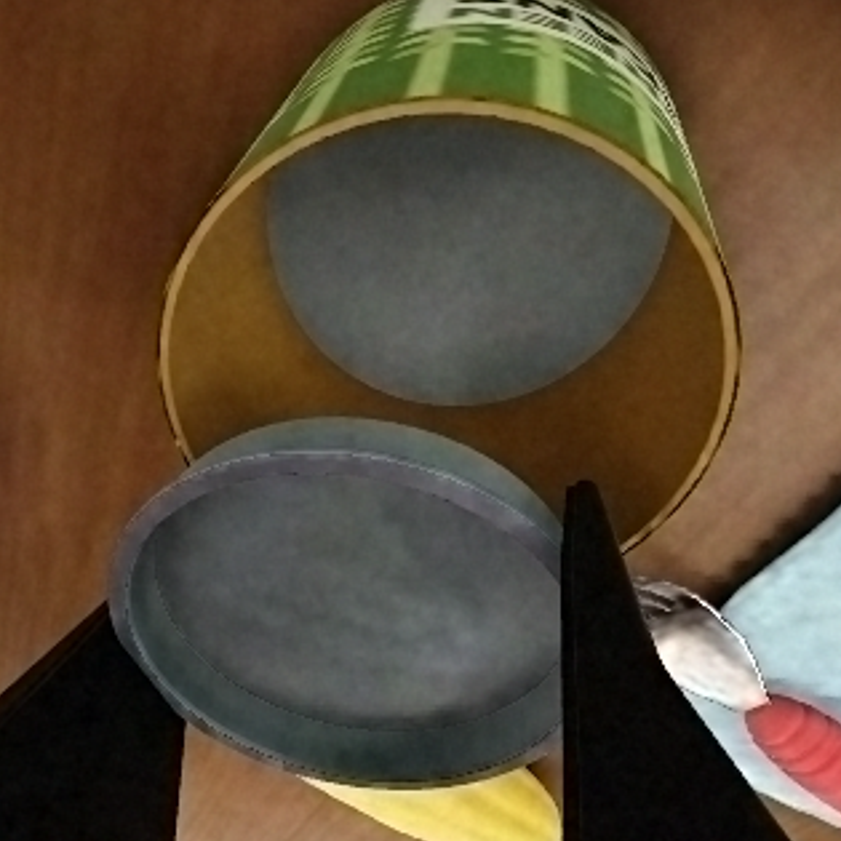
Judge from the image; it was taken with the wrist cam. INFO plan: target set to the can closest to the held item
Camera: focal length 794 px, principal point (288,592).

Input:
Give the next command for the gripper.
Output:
Move the held item 4 mm to the right and 29 mm nearer to the camera. Then push it straight in.
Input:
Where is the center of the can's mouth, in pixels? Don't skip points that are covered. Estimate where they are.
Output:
(424,413)
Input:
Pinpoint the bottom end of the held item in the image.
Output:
(356,597)
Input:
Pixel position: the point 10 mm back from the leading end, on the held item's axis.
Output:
(344,652)
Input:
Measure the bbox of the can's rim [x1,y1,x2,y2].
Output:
[168, 117, 725, 598]
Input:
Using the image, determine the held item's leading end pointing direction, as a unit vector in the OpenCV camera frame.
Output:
[0.21, -0.71, 0.67]
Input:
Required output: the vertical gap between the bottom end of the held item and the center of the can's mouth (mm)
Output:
3
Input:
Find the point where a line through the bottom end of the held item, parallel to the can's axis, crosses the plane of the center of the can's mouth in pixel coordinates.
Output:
(359,582)
